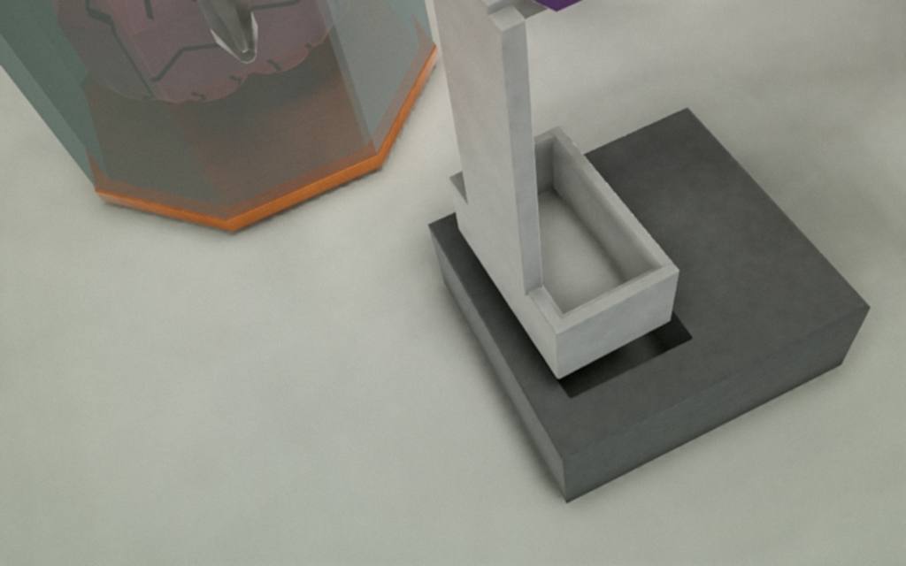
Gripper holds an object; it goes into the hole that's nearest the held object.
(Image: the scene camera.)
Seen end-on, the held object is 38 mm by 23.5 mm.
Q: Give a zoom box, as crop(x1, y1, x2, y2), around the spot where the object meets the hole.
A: crop(260, 10, 790, 540)
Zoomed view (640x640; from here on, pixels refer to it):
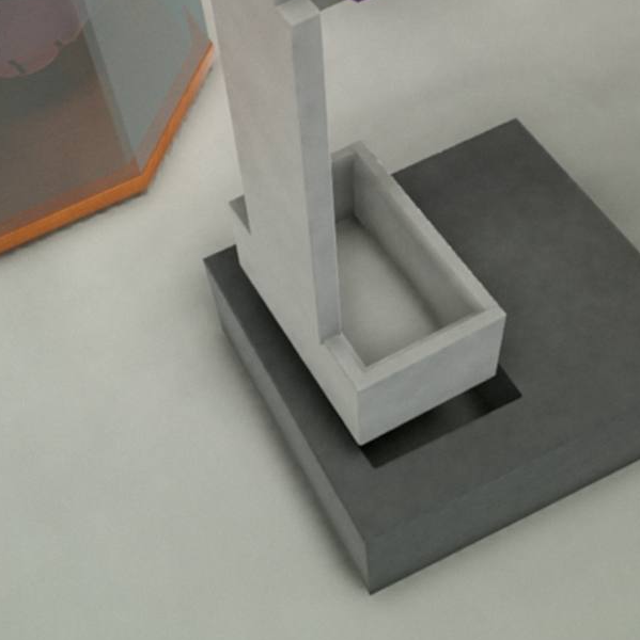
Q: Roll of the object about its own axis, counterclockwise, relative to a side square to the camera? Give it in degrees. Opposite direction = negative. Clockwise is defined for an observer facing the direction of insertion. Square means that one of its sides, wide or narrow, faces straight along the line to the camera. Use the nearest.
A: +29
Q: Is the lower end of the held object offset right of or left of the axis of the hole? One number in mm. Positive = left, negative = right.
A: +3.0
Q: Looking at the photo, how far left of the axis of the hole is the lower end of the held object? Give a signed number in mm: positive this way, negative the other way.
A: +3.0
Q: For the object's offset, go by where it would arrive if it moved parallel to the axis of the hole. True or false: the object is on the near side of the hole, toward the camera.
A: True
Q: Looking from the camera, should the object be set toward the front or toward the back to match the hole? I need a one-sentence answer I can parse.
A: It should be set toward the back.
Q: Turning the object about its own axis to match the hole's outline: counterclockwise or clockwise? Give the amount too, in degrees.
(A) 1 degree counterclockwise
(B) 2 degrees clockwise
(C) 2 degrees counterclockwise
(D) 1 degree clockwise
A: B
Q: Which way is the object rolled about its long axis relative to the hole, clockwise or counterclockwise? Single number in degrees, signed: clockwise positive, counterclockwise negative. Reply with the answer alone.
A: -2
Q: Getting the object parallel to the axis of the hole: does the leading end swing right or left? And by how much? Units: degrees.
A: right, 1 degree
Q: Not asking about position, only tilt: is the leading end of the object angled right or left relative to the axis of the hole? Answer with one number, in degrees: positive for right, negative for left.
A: -1
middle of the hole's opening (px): (381, 334)
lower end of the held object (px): (361, 316)
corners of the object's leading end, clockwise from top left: (239, 264), (362, 205), (496, 375), (359, 446)
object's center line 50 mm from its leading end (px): (354, 74)
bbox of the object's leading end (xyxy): [239, 205, 496, 446]
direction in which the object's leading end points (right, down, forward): [0.12, 0.54, 0.83]
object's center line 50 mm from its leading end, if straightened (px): (343, 73)
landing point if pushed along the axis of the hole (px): (362, 340)
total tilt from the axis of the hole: 1 degree
